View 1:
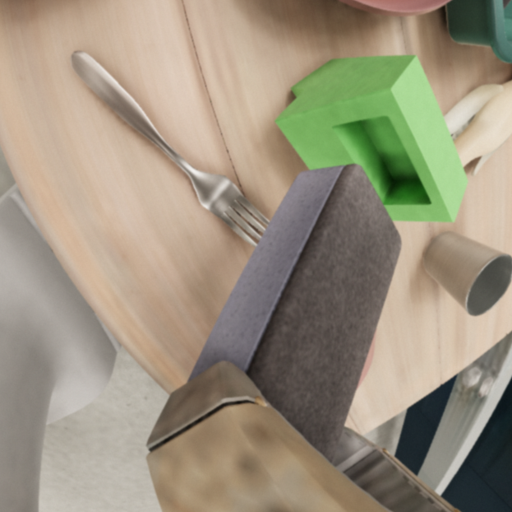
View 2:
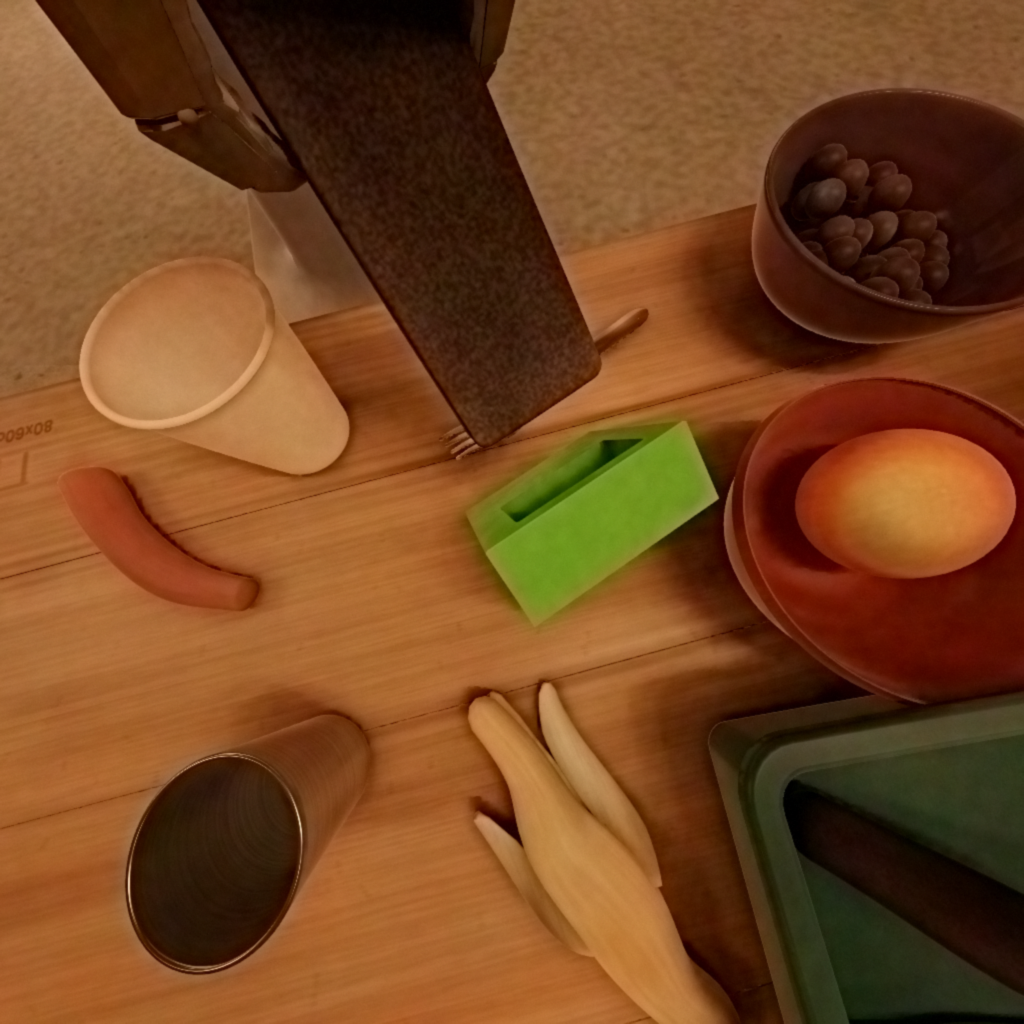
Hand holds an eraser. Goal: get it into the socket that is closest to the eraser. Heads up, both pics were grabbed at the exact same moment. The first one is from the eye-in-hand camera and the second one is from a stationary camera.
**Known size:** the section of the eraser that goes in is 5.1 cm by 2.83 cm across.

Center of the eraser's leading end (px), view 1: (356, 205)
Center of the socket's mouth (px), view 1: (383, 166)
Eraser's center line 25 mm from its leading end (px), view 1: (336, 251)
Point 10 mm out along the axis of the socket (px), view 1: (375, 180)
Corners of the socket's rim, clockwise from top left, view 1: (331, 126), (387, 114), (432, 204), (380, 205)
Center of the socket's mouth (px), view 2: (565, 476)
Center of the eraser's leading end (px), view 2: (533, 411)
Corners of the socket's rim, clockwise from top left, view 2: (499, 507), (602, 440), (645, 438), (516, 523)
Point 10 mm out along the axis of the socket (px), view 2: (553, 454)
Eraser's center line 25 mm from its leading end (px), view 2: (499, 347)
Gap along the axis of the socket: 27.5 mm
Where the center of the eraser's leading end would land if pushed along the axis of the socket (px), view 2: (567, 474)
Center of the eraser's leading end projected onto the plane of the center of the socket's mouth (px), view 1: (380, 163)

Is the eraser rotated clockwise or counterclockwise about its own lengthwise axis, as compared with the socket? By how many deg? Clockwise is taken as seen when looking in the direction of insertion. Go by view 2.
4° clockwise

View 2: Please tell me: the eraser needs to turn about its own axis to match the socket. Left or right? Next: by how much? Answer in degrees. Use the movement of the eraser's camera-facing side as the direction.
4° right

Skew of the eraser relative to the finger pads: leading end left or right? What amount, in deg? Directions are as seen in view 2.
1° right

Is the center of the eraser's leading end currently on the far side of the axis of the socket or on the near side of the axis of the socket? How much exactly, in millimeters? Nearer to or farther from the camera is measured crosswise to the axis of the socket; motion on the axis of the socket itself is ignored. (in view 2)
1.5 mm to the far side

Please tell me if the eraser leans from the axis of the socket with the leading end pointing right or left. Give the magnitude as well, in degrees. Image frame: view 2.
1° left

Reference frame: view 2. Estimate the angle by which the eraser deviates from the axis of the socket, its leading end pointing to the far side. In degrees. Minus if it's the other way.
7

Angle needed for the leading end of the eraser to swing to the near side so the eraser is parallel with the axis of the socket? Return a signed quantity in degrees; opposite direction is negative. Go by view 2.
7

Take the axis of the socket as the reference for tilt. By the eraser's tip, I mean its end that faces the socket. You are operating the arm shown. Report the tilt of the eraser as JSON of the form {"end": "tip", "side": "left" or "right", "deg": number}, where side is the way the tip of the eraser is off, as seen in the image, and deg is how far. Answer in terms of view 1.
{"end": "tip", "side": "left", "deg": 6}

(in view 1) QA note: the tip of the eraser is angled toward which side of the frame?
Left

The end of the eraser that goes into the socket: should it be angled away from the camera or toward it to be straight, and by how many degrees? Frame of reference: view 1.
Toward the camera, 5°

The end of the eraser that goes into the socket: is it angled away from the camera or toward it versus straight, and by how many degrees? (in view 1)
Away from the camera, 5°
